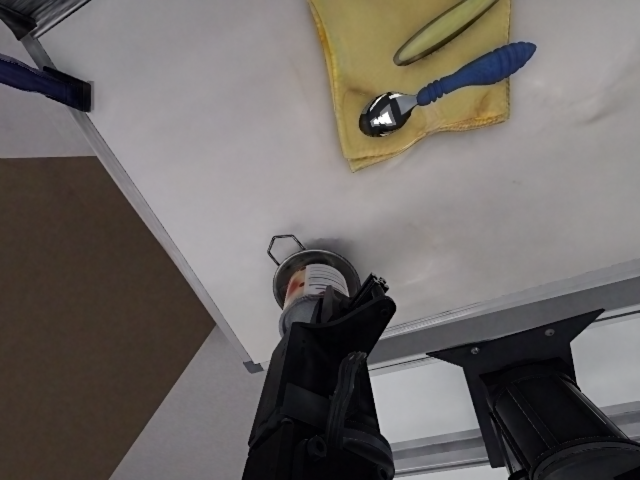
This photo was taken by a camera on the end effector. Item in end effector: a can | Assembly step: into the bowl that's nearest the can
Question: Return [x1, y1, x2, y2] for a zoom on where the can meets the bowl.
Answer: [220, 200, 400, 380]
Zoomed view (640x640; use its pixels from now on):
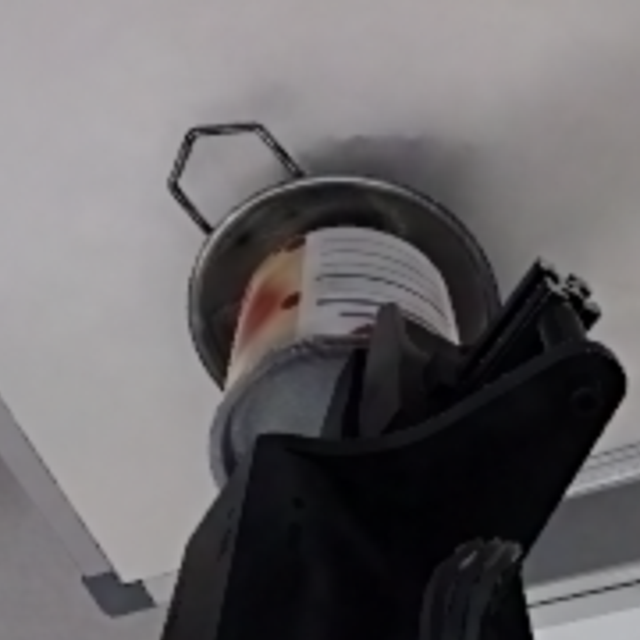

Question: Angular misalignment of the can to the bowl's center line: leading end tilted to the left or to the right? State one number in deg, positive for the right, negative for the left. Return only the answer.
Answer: -4

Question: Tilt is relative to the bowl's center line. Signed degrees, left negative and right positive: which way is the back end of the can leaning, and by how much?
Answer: +4°

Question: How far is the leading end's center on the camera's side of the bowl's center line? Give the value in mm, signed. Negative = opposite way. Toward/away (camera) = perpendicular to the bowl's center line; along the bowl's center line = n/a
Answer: 5

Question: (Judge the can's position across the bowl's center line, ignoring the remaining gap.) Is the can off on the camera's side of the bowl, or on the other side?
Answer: the camera's side
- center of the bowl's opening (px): x=343, y=320
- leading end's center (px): x=346, y=318
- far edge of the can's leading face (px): x=336, y=402
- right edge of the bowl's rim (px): x=488, y=339
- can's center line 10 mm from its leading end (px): x=346, y=338
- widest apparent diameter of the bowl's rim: 288 px
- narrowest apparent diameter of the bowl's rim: 248 px
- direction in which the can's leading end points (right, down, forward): [-0.01, -0.38, 0.93]
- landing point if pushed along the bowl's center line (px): x=348, y=307
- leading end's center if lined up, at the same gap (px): x=341, y=332
